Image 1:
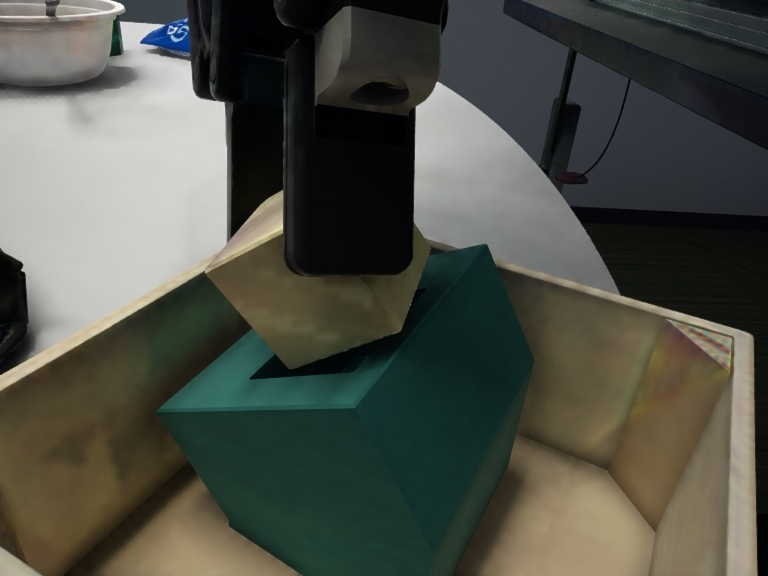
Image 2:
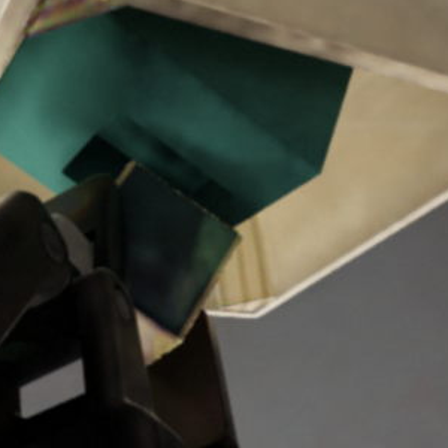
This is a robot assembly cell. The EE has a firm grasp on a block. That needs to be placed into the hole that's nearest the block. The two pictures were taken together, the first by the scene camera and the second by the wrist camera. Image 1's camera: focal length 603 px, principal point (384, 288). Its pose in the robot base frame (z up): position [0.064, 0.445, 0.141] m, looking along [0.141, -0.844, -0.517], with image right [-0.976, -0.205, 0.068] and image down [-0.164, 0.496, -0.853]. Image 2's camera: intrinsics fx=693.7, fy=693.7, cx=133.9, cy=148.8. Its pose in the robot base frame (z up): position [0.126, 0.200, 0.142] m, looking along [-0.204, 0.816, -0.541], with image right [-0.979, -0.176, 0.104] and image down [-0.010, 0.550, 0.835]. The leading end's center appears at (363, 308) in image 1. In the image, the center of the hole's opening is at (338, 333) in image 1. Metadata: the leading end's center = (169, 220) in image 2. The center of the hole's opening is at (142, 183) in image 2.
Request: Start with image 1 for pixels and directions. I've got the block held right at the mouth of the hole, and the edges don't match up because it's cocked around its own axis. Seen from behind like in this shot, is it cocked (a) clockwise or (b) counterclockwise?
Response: b
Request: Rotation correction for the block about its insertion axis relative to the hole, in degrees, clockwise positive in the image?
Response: +11
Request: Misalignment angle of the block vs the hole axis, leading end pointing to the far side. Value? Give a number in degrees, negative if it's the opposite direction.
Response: 3
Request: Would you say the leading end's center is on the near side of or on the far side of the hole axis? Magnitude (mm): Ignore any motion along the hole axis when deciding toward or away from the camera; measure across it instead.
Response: 6 mm to the near side
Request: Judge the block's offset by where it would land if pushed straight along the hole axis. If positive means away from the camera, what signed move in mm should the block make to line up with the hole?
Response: +6 mm
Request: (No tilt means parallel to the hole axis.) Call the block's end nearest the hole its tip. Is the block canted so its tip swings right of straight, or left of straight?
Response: Right
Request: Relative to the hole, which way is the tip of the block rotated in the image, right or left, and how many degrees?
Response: Right, 10 degrees
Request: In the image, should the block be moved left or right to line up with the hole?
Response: Left
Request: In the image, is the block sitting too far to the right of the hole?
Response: Yes
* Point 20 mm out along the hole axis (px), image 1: (297, 256)
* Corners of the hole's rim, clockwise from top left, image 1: (247, 379), (327, 304), (427, 287), (353, 372)
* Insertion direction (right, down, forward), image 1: [0.41, 0.85, 0.32]
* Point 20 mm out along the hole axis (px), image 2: (107, 248)
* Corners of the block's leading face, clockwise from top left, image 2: (132, 157), (245, 235), (201, 275), (105, 208)
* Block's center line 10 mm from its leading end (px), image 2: (147, 253)
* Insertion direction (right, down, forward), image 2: [0.39, -0.68, 0.63]
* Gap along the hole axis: 5 mm
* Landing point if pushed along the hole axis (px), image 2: (176, 205)
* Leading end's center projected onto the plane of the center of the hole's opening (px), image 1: (372, 327)
